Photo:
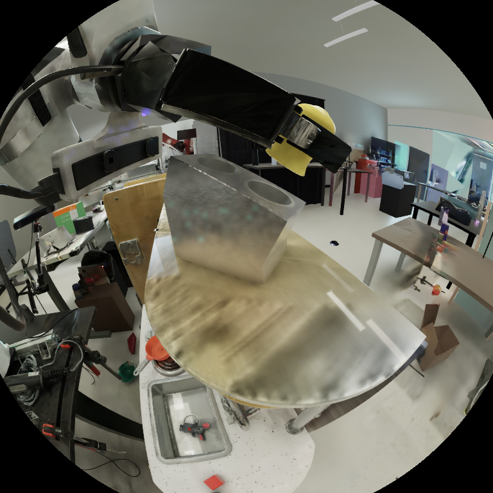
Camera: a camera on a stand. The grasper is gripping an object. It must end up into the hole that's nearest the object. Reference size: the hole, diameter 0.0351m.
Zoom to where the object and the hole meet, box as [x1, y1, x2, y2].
[220, 60, 370, 210]
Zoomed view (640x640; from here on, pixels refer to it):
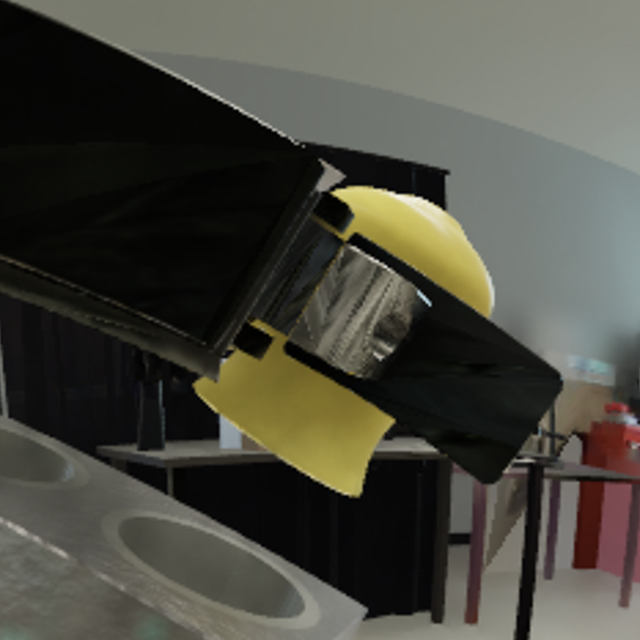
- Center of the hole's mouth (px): (213, 563)
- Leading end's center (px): (276, 439)
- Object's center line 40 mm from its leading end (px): (408, 254)
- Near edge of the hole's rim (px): (198, 594)
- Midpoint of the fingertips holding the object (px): (499, 417)
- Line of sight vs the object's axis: 82.3 degrees
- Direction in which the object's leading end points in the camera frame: [-0.49, 0.66, 0.57]
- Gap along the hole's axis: 0.0238 m
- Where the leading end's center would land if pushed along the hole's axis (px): (222, 556)

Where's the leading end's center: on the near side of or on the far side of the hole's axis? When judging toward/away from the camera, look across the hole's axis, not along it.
Far side

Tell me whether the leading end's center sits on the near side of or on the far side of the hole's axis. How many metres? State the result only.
Far side, 0.0064 m

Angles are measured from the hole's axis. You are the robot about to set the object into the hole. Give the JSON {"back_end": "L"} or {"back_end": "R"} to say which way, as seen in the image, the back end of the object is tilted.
{"back_end": "R"}
